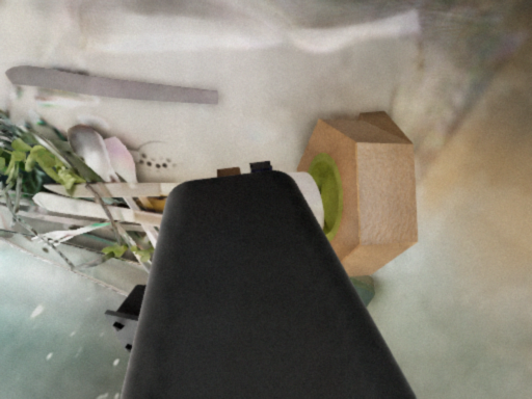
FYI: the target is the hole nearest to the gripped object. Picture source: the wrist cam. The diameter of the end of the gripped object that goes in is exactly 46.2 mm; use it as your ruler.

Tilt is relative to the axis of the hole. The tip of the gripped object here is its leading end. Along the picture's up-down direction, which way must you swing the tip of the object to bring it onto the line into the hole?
Downward
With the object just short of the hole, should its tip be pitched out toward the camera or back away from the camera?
Back away from the camera
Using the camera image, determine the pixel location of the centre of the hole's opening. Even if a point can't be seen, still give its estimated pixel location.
x=320, y=198
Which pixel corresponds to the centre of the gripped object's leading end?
x=310, y=204
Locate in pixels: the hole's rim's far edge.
x=307, y=198
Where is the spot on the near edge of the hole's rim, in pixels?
x=338, y=197
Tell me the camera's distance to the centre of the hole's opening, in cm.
21.1 cm
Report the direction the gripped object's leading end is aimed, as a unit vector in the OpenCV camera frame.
[0.96, -0.19, 0.21]
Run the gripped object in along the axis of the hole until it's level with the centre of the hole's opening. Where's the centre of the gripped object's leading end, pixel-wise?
x=323, y=203
